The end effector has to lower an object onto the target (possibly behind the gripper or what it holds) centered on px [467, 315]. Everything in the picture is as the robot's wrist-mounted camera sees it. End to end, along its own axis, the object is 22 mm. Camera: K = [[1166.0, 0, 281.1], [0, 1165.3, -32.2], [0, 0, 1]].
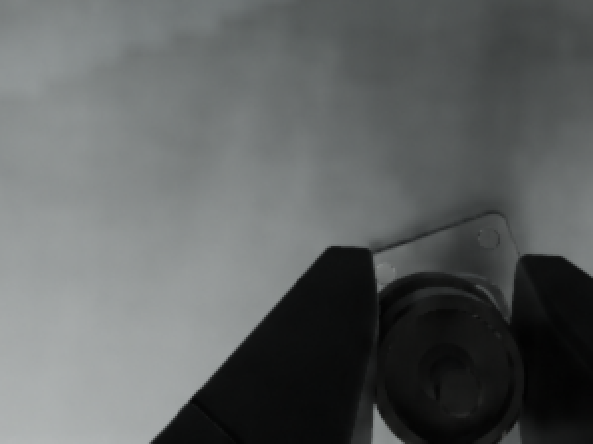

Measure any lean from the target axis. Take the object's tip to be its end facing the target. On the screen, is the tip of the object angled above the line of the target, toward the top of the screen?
Yes
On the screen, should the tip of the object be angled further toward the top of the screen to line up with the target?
No
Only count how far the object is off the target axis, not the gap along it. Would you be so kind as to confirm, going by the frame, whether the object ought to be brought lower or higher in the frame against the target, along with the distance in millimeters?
Higher, 3 mm
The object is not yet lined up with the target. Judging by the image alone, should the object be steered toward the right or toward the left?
Toward the right
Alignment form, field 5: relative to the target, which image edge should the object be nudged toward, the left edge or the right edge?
Right edge
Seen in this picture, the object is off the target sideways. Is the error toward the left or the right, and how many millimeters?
Toward the left, 4 mm
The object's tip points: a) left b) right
a
